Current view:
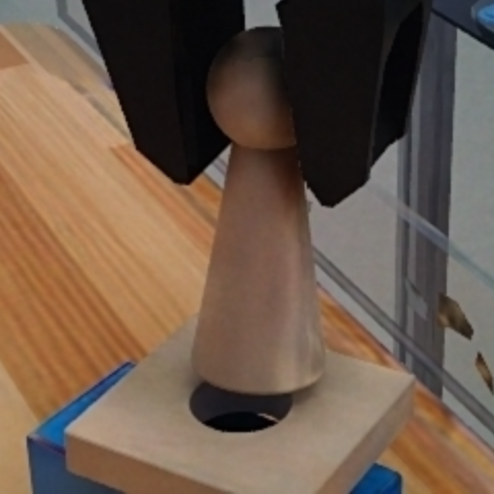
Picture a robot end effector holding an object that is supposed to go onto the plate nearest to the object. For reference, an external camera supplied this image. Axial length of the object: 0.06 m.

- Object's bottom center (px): x=258, y=364
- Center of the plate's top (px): x=241, y=401
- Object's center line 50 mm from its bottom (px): x=267, y=89
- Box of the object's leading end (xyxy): [190, 333, 326, 397]
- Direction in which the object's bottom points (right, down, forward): [-0.01, 0.93, 0.36]
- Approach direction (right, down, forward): [0.04, 0.88, 0.47]
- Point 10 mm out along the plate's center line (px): x=240, y=352
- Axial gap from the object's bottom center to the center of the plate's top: 2.6 mm
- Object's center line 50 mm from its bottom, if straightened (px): x=252, y=103
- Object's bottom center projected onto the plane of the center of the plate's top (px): x=259, y=376
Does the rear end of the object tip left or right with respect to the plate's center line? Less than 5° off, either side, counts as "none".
none
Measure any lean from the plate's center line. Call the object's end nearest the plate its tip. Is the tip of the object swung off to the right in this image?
No.
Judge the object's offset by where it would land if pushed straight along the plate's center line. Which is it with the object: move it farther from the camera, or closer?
Move it closer to the camera, 7.5 mm.
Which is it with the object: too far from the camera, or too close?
Too far from the camera, 7.5 mm.
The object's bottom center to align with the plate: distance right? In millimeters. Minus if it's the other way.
-3.1
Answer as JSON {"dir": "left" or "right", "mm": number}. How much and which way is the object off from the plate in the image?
{"dir": "right", "mm": 3.1}
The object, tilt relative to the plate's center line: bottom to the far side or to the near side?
Near side
